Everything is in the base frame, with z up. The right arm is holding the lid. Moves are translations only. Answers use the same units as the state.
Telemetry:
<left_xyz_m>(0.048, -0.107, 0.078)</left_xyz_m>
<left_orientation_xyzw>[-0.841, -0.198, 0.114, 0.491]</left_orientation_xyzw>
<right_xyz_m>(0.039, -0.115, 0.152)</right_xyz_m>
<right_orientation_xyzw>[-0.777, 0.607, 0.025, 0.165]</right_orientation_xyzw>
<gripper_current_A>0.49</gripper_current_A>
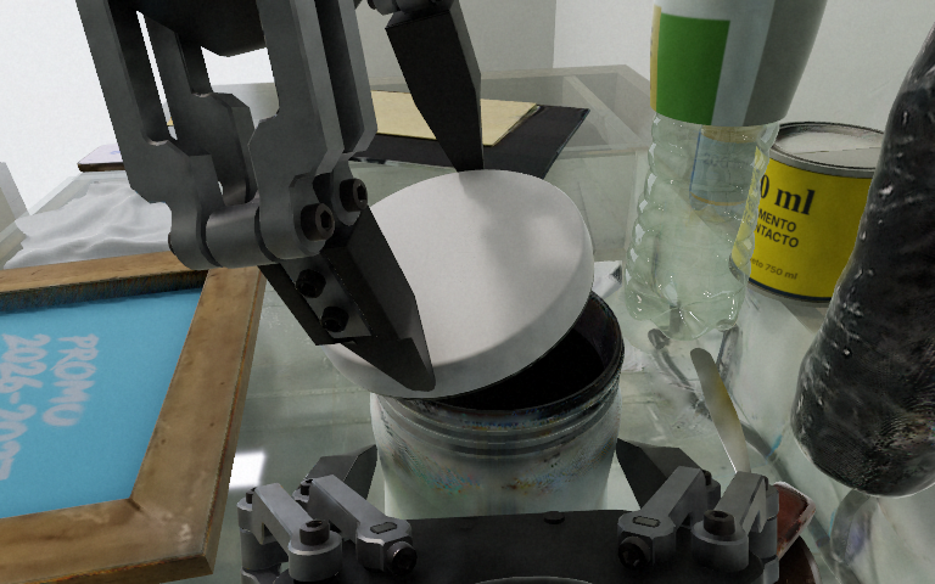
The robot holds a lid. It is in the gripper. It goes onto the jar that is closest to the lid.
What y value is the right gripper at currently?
-0.115 m
